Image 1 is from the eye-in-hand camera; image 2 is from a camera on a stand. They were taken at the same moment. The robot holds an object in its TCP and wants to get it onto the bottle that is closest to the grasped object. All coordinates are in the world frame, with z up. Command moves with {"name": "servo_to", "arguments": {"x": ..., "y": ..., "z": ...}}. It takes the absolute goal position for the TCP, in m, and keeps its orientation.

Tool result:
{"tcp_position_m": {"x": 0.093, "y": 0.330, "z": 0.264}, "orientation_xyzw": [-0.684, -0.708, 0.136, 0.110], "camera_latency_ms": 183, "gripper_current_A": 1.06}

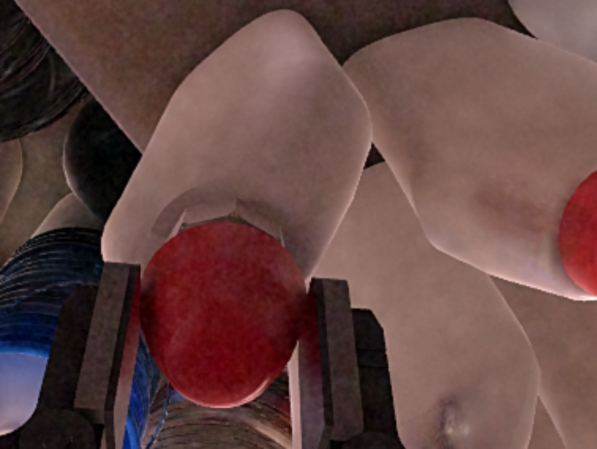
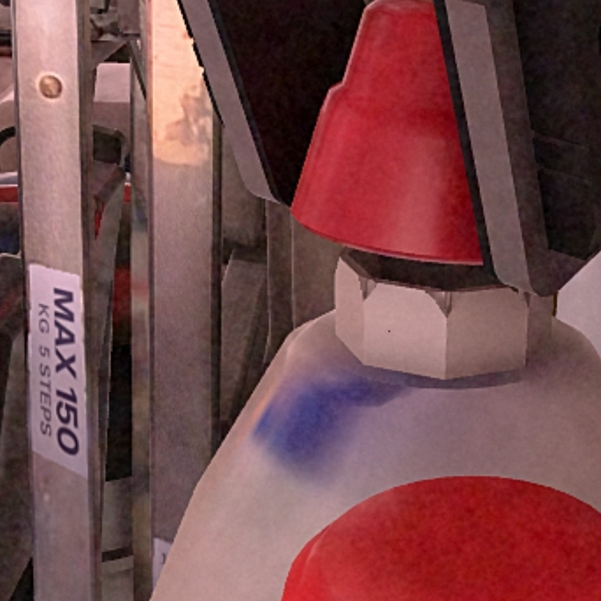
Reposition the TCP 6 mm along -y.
{"name": "servo_to", "arguments": {"x": 0.093, "y": 0.324, "z": 0.264}}

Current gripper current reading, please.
1.06 A
